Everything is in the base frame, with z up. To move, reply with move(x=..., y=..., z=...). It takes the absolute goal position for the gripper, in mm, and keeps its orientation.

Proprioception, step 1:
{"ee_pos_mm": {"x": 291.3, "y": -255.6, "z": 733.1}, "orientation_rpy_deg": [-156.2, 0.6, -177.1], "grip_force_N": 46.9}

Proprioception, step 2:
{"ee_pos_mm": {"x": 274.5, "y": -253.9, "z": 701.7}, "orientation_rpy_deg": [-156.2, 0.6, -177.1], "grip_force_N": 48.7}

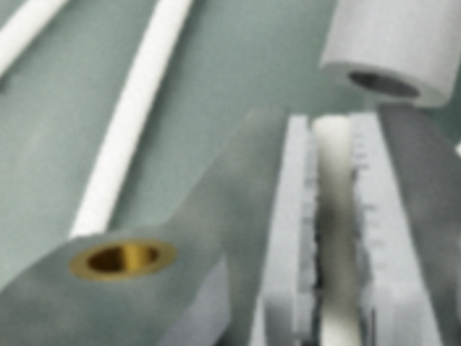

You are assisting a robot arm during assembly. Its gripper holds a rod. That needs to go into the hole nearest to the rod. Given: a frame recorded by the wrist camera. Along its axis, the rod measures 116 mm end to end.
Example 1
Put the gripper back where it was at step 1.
move(x=291.3, y=-255.6, z=733.1)
